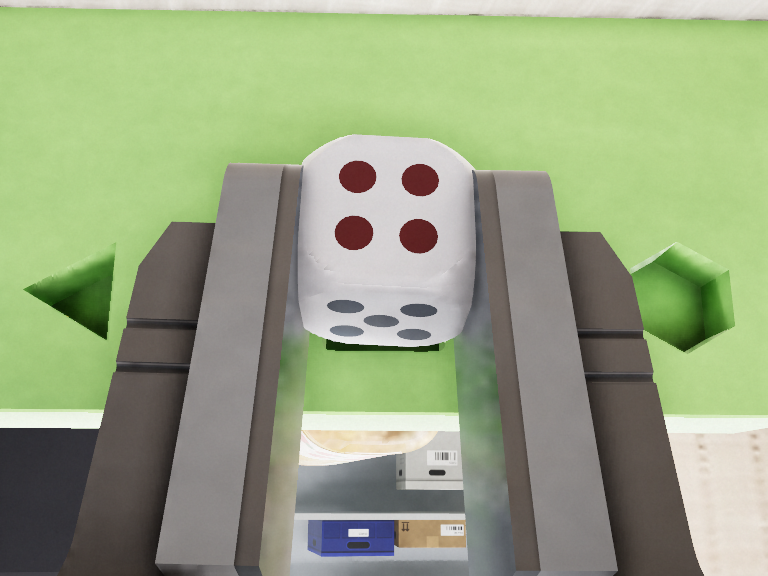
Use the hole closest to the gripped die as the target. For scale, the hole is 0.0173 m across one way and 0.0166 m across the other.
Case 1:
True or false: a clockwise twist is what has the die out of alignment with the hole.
True
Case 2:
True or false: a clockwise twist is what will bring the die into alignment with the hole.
False
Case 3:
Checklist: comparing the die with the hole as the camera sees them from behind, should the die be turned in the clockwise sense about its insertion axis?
No
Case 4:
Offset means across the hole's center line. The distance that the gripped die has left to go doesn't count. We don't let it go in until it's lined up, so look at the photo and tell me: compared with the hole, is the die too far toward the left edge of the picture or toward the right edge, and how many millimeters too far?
Toward the left edge, 1 mm
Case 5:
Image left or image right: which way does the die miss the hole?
Image left
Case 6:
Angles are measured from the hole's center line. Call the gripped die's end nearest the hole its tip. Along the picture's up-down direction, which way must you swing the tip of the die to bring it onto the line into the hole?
Upward
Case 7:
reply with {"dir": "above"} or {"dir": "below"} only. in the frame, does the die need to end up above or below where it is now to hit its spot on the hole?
{"dir": "above"}
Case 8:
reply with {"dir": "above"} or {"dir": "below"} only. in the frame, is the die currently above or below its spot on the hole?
{"dir": "below"}
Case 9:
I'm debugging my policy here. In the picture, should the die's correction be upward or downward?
Upward
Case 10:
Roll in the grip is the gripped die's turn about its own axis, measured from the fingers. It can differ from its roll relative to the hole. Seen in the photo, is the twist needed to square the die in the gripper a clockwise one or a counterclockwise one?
It's a counterclockwise twist.
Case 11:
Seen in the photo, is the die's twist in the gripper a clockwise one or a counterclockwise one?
It's a clockwise twist.
